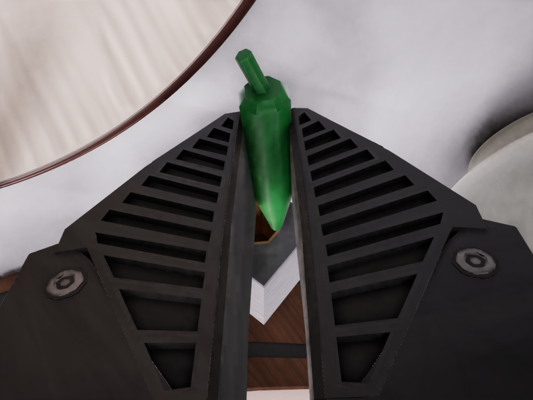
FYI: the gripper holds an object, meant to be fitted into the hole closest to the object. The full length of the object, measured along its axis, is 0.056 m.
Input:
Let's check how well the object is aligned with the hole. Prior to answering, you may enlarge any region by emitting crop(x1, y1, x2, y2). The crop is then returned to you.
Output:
crop(200, 120, 360, 280)
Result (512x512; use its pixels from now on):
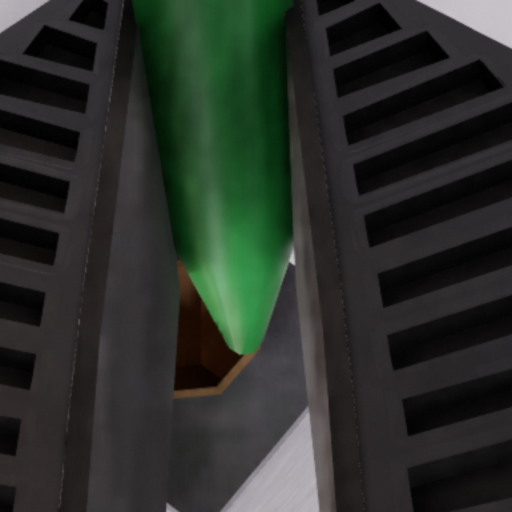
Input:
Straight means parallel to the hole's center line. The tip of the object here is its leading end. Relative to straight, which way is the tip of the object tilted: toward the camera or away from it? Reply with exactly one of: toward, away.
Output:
toward
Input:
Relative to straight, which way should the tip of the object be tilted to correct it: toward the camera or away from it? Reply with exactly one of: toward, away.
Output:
away
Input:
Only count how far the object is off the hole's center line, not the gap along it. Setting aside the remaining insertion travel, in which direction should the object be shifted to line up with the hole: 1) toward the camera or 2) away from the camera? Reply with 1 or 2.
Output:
2
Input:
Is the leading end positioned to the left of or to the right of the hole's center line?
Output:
Right
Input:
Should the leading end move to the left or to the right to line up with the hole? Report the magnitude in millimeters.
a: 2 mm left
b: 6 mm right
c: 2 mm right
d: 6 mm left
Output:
d
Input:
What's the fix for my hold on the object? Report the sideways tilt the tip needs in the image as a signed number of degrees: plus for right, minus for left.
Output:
-4°
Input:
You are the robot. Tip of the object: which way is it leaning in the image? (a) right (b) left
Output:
a
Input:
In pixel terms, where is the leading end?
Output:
(245, 341)
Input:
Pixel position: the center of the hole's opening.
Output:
(180, 327)
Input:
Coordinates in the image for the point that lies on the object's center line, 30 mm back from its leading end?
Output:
(221, 104)
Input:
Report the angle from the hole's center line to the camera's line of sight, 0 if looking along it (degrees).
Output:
28°
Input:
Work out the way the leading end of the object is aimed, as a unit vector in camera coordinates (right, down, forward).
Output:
[0.07, 0.60, 0.80]
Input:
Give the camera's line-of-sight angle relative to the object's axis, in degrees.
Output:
34°
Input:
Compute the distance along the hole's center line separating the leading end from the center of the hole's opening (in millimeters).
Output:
4 mm
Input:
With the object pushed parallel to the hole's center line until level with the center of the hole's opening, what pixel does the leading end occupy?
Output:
(243, 362)
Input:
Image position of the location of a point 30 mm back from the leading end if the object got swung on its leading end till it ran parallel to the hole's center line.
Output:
(255, 140)
